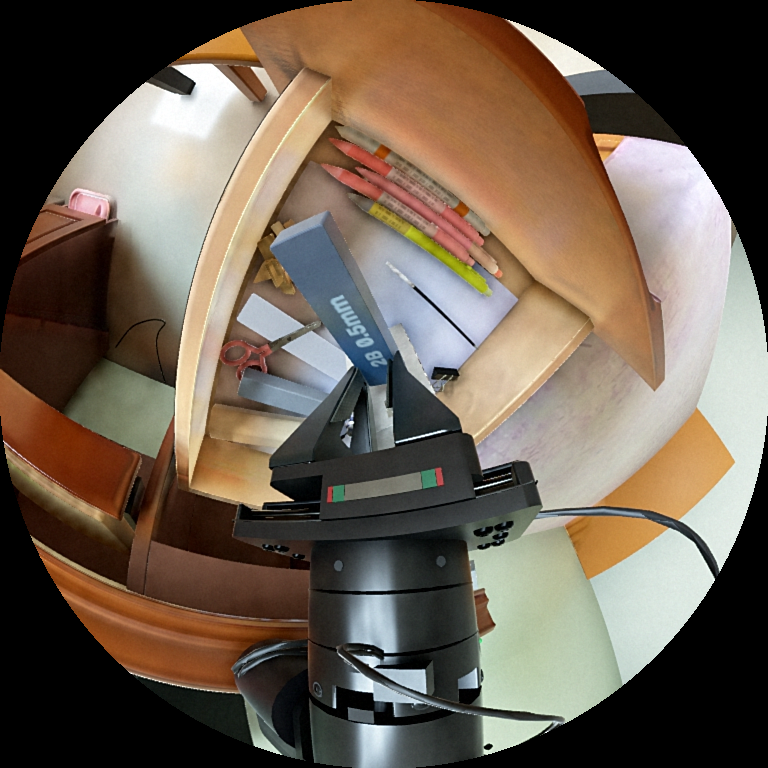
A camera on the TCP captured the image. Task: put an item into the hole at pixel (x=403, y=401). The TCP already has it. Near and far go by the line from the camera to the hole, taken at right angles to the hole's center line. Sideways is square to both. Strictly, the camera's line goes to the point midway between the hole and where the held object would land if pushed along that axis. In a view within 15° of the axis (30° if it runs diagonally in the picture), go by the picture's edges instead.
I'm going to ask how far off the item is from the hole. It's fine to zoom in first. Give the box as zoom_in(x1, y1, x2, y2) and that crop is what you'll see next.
zoom_in(240, 220, 480, 460)
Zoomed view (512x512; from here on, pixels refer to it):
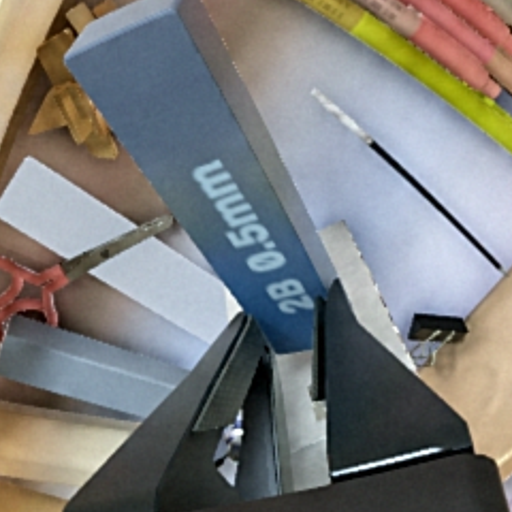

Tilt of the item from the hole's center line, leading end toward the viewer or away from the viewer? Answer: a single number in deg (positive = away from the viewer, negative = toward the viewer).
+12

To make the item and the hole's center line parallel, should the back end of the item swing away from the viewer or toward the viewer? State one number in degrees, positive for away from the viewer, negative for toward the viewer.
+12

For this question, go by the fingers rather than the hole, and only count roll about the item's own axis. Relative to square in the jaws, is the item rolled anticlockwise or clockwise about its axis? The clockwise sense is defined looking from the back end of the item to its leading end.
clockwise

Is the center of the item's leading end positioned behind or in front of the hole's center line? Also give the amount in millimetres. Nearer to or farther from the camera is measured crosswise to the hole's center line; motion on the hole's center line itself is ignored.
14.0 mm behind

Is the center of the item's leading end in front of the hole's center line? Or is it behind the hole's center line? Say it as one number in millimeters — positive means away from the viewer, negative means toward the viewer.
+14.0

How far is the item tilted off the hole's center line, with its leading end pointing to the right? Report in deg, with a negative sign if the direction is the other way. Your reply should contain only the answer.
-1

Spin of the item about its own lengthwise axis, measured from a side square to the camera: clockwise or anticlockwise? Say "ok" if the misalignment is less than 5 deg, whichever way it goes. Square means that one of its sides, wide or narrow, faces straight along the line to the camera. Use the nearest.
clockwise

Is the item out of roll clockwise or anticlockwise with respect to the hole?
clockwise

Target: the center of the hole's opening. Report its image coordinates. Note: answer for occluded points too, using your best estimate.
(348, 386)

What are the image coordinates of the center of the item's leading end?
(314, 330)

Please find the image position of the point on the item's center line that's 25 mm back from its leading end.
(283, 278)

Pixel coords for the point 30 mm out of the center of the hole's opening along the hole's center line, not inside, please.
(304, 316)

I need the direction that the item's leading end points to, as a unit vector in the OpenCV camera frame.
[0.33, 0.51, 0.80]

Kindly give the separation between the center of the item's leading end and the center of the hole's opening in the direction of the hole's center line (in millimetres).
12.8

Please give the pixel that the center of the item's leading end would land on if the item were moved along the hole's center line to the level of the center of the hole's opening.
(332, 358)
